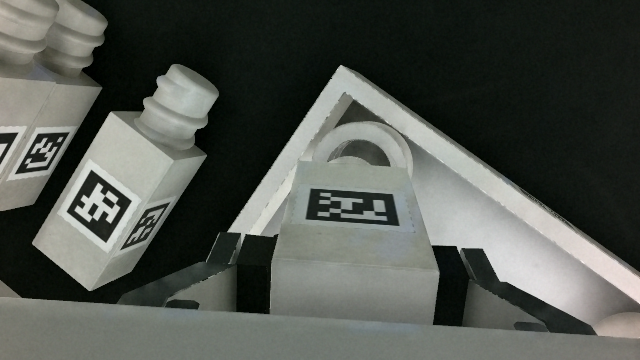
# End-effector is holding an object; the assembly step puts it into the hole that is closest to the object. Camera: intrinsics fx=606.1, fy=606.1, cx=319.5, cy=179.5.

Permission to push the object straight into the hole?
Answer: No. Swing the object's tail end 10 degrees left and 12 degrees toward the top of the picture, pivoting on its leading end. Shift the object 3.0 mm right and 2.9 mm toward the top of the picture. Then push it straight in.
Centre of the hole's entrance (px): (360, 174)
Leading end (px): (348, 185)
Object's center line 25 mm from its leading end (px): (348, 213)
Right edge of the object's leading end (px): (379, 184)
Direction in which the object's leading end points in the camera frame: [0.04, -0.31, 0.95]
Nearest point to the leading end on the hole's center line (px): (357, 176)
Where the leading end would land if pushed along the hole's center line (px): (351, 183)
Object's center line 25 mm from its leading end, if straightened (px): (332, 195)
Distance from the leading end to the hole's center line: 4.2 mm
